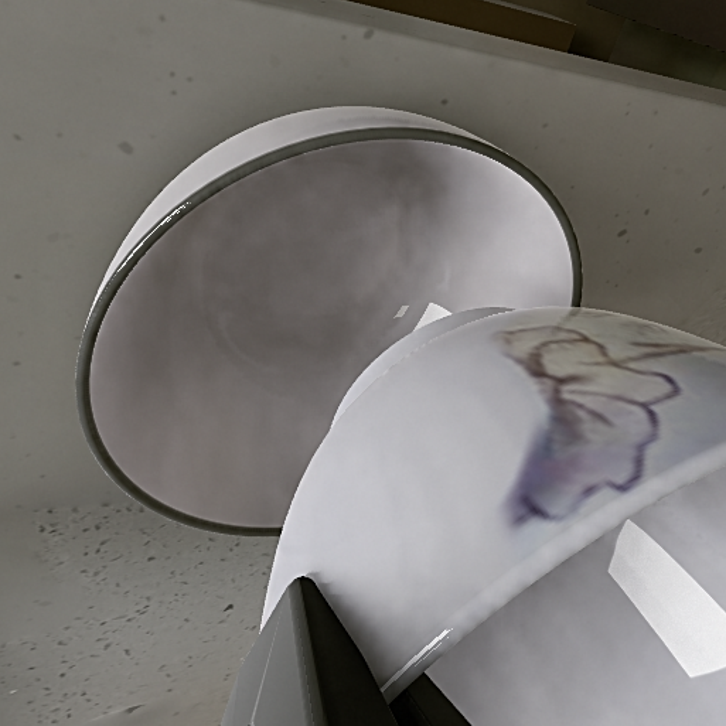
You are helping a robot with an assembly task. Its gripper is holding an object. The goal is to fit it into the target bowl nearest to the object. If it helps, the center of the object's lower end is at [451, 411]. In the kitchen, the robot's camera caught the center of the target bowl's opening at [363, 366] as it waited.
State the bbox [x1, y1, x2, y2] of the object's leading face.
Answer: [326, 305, 559, 503]
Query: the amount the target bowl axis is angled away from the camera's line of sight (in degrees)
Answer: 47
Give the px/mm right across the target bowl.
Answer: 4.7
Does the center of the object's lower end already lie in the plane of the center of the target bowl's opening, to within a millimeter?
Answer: No
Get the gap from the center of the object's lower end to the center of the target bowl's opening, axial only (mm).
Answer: 8.0
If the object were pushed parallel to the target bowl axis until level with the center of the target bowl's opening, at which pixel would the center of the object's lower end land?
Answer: [437, 384]
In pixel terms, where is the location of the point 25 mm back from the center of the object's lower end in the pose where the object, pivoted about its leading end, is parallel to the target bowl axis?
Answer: [503, 512]
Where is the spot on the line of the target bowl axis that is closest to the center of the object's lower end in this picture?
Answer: [374, 393]
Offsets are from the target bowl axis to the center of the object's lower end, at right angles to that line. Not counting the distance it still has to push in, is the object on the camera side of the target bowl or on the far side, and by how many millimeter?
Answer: On the far side, 16.8 mm.
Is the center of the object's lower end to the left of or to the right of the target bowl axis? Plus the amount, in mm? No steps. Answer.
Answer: 13.2 mm right
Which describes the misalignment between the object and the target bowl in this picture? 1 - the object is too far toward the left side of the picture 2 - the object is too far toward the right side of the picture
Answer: 2
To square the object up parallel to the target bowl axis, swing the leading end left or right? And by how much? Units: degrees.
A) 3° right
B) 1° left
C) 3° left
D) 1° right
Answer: A
